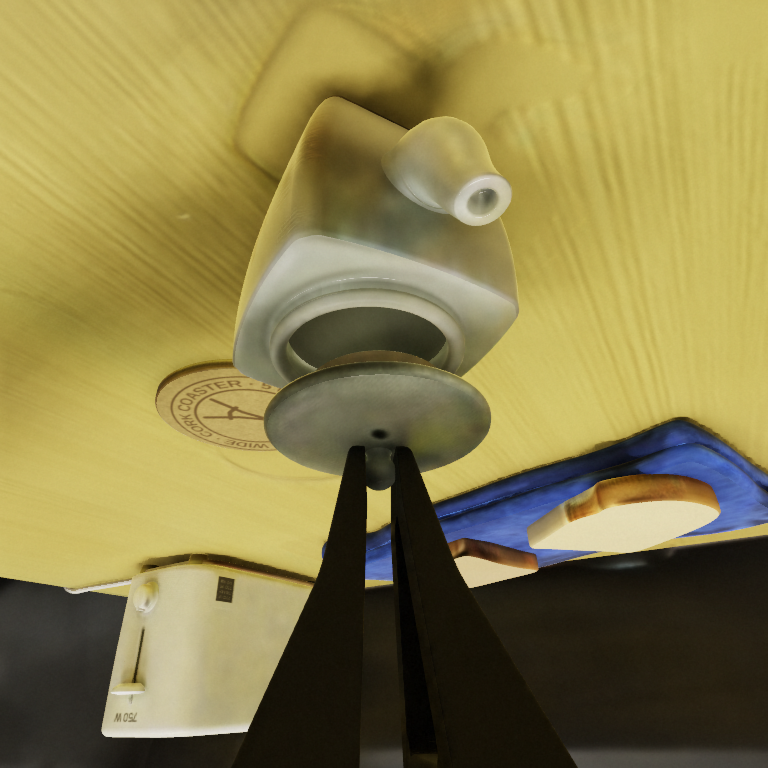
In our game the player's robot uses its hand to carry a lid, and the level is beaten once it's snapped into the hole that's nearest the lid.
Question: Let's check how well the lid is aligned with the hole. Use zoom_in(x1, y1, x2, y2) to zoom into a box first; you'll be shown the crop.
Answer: zoom_in(210, 270, 500, 560)
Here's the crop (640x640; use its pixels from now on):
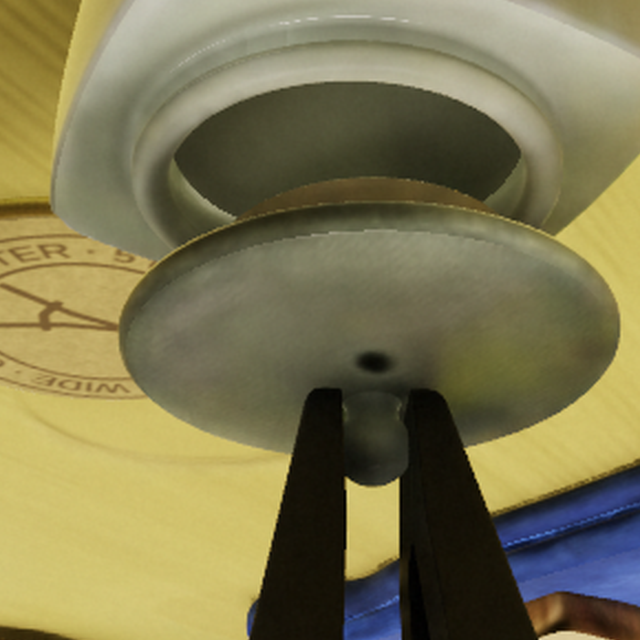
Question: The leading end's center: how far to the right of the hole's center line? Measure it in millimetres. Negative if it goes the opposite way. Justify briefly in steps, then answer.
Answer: Leading end at (368, 267), hole at (349, 202)
Gap along the axis ≈ 3.2 mm
Pushed straight in, it lands at (368, 243)
Its miss has a component of 17.4 px to the right
Scale that way ≈ 8.65 px/mm
Offset = 17.4 / 8.65 = 2.0 mm
=> 2.0
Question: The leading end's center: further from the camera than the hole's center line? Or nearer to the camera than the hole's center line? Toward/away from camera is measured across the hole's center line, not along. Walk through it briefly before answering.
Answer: Leading end at (368, 267), hole at (349, 202)
Gap along the axis ≈ 3.2 mm
Pushed straight in, it lands at (368, 243)
Its miss has a component of 41.9 px further from the camera
Scale that way ≈ 4.7 px/mm
Offset = 41.9 / 4.7 = 8.9 mm
=> Further
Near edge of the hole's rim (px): (346, 83)
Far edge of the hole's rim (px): (352, 292)
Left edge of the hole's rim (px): (166, 205)
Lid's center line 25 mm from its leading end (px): (373, 467)
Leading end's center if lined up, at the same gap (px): (350, 226)
